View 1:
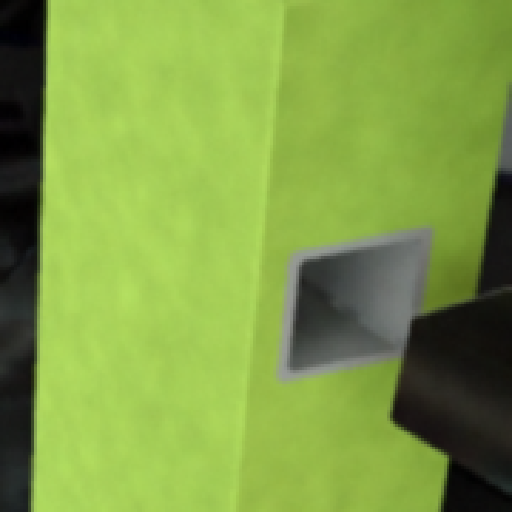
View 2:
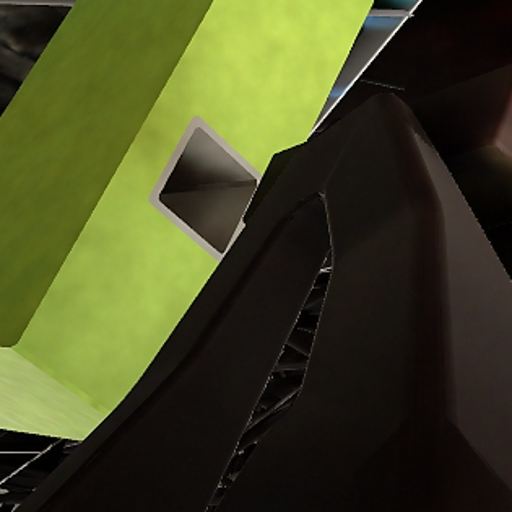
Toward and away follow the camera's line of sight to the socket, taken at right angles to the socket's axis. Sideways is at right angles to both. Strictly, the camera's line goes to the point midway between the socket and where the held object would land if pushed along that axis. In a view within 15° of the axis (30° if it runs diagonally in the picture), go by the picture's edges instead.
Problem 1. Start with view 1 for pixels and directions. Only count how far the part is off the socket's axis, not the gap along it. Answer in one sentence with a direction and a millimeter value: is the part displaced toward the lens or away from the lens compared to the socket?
It is displaced 3 mm toward the lens.

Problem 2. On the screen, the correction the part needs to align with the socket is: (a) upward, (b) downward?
(b) downward

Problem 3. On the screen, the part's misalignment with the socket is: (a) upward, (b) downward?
(a) upward

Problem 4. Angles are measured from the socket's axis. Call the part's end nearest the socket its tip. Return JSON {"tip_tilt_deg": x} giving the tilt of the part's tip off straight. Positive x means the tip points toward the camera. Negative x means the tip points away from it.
{"tip_tilt_deg": 10}

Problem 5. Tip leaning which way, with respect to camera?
Toward the camera.
